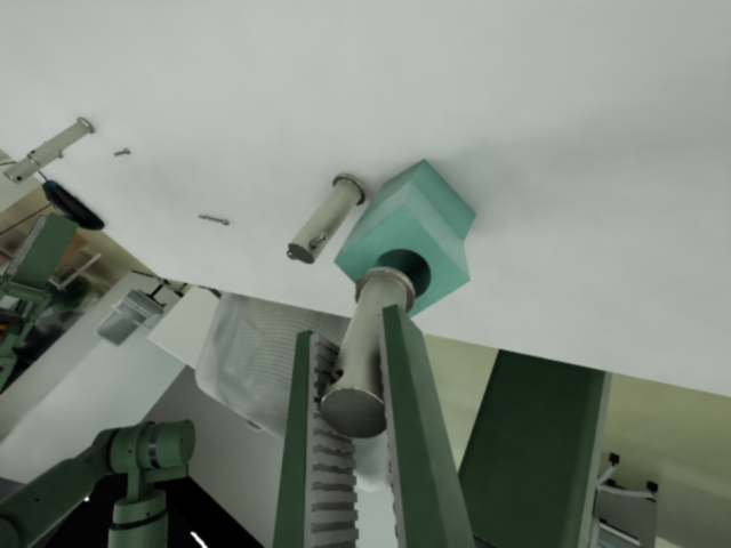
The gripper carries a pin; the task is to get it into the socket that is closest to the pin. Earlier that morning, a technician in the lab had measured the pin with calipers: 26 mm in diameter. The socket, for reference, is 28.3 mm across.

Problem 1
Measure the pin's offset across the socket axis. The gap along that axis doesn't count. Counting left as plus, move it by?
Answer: -6 mm
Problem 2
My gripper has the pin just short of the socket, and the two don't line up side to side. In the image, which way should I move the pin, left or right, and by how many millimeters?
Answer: Right, 6 mm
